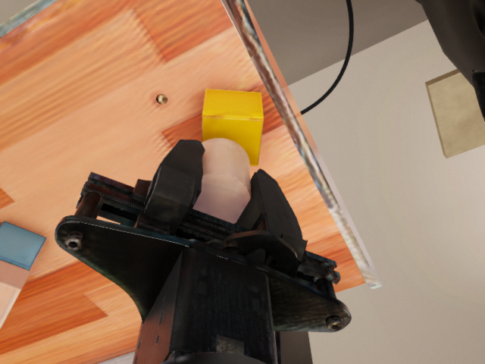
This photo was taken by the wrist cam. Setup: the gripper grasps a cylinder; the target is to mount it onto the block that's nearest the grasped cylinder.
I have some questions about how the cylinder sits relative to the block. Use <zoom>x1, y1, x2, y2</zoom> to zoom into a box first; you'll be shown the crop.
<zoom>140, 70, 300, 230</zoom>
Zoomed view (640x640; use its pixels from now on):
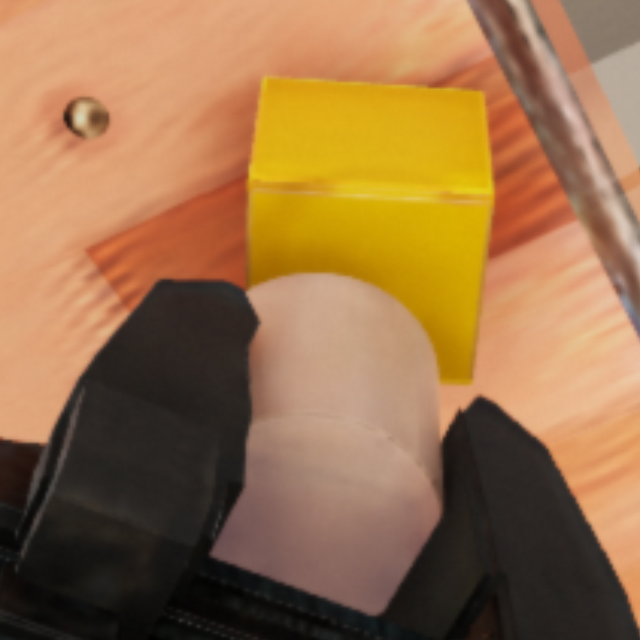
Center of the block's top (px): (364, 289)
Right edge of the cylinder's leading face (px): (437, 383)
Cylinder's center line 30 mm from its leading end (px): (307, 527)
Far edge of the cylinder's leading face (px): (313, 474)
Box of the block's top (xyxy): [242, 179, 496, 390]
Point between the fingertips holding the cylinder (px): (318, 426)
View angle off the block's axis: 31 degrees
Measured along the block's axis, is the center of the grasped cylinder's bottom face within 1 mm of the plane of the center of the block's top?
No
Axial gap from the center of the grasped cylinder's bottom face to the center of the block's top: 8 mm
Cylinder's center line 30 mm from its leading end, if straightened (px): (306, 533)
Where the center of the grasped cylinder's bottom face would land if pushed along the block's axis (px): (320, 341)
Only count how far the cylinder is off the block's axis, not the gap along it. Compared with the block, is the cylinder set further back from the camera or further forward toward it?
Further back
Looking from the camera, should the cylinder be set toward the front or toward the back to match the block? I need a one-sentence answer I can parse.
It should be set toward the front.
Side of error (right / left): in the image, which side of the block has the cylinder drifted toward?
Left
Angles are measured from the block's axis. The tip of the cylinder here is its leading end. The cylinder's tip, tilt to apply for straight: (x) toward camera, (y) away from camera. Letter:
x
